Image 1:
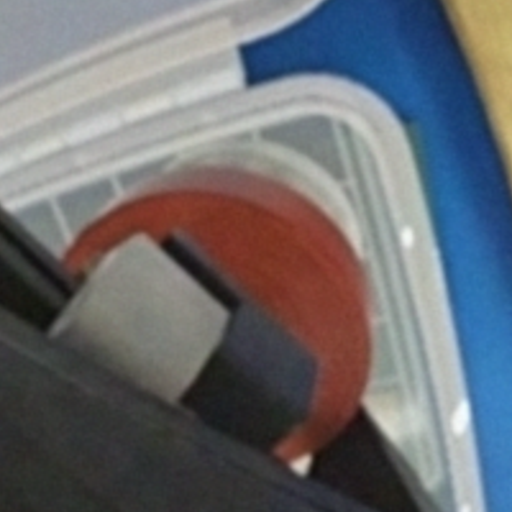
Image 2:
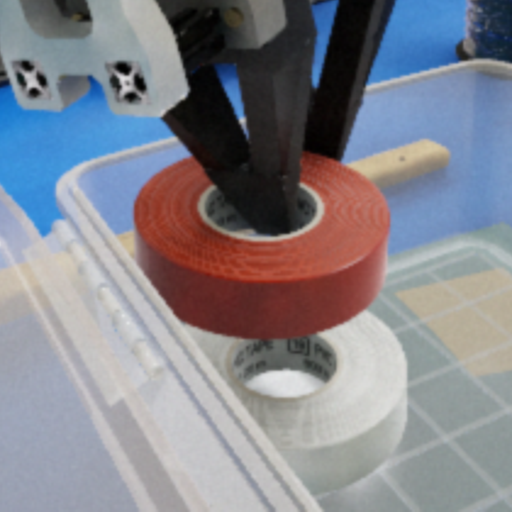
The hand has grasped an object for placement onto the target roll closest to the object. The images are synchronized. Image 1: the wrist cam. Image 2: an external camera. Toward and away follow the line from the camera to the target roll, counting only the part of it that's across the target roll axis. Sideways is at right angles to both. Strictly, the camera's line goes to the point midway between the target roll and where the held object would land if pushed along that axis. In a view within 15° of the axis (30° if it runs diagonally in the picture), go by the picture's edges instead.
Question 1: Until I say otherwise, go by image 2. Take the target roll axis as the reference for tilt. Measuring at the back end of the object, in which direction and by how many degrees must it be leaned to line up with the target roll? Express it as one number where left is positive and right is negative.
+3°

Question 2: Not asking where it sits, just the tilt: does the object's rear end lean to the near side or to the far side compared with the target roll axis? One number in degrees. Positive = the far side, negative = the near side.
-1

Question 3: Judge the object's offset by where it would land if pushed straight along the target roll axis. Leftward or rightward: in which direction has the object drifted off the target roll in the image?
Leftward

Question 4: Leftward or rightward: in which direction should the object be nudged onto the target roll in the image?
Rightward

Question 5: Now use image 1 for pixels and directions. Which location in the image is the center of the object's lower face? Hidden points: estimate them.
(219, 311)

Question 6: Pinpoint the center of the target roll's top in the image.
(236, 273)

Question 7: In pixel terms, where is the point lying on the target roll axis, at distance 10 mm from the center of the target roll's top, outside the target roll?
(230, 288)

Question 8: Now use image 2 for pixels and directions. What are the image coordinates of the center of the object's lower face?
(259, 259)

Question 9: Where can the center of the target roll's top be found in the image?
(284, 360)

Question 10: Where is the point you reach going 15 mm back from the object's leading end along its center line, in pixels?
(260, 214)

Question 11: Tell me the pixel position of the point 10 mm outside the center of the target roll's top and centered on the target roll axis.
(283, 332)

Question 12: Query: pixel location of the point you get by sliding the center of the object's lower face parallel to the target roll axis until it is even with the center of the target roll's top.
(264, 359)

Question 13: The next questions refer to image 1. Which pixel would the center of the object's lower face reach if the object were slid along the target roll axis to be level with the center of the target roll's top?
(242, 255)

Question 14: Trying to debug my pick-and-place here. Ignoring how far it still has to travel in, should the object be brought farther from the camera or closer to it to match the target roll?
Farther

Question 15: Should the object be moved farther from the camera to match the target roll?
Yes
